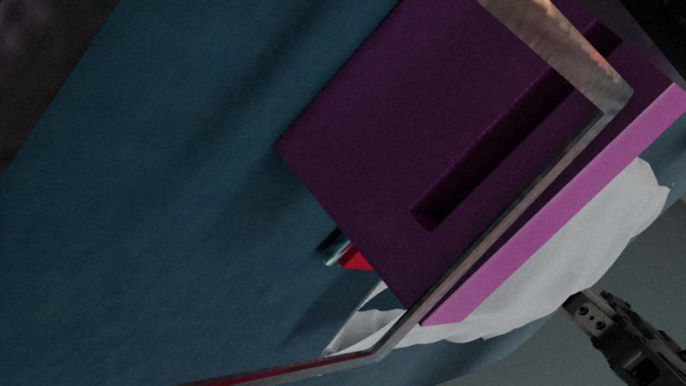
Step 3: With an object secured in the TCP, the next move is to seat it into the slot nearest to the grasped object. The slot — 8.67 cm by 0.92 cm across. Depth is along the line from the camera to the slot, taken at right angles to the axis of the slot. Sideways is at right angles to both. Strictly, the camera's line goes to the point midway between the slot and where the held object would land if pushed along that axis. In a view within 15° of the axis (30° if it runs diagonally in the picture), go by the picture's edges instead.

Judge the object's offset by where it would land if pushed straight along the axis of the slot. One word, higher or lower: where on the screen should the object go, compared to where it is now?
higher
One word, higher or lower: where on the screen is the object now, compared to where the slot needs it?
lower
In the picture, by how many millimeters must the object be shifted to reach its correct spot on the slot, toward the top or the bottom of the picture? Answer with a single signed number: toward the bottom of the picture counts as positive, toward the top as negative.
-30.7 mm
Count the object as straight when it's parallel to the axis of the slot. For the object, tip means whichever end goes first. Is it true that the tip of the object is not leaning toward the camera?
No
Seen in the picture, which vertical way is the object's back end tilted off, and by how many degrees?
Down, 4°
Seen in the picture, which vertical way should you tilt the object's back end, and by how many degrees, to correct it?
Up, 4°
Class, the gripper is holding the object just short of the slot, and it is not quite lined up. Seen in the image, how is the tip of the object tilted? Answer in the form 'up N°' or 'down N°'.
up 4°
